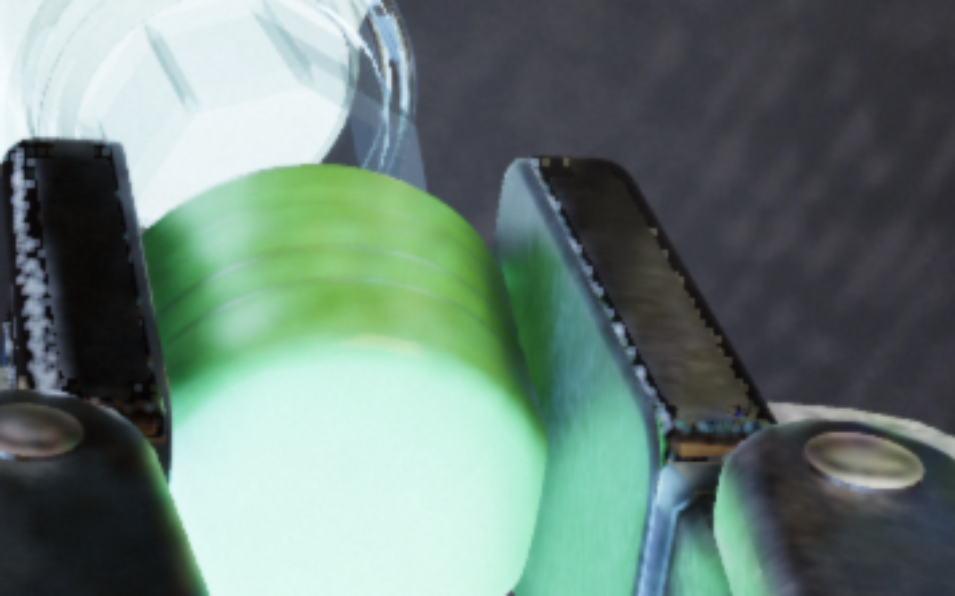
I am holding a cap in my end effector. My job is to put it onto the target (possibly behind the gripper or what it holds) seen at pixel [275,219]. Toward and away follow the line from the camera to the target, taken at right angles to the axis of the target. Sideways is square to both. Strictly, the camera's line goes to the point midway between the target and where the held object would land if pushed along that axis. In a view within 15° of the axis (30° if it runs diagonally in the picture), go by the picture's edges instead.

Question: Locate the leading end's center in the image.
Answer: (298, 330)

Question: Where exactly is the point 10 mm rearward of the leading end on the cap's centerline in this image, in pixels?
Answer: (316, 431)

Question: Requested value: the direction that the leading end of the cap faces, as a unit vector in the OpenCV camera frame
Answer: [0.02, -0.55, 0.83]

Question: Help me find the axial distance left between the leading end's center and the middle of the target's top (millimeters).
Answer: 3

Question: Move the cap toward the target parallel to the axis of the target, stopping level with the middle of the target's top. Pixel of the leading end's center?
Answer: (287, 309)

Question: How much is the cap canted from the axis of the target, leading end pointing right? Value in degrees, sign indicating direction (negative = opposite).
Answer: 10

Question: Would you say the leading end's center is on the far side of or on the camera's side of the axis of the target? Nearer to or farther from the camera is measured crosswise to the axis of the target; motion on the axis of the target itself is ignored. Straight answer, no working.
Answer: far side

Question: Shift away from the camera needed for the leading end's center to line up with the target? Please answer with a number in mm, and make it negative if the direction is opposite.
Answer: -6

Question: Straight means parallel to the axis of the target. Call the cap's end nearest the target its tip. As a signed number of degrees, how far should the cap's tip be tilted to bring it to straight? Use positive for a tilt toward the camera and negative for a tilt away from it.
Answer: -7°

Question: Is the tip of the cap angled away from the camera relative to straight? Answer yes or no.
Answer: no
